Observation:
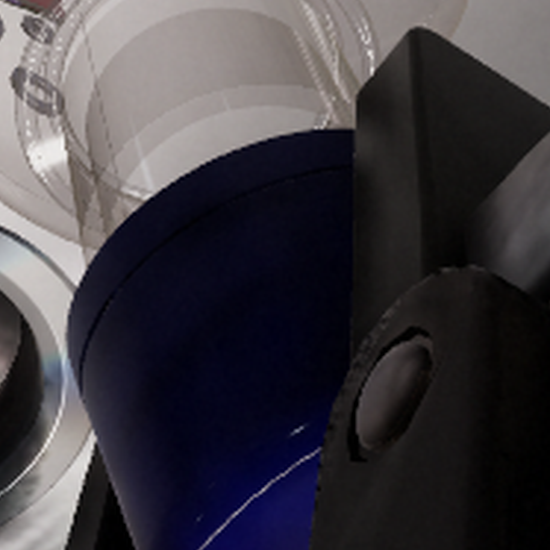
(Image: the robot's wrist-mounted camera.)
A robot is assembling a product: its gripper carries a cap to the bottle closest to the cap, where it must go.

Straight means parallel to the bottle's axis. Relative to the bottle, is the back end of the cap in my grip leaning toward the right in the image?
Yes
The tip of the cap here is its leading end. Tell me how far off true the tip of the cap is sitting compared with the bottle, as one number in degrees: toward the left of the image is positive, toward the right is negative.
4.8°
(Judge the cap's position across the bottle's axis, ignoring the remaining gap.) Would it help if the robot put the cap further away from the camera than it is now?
No
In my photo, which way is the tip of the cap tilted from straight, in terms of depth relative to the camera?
Toward the camera
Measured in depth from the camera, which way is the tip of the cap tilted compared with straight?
Toward the camera
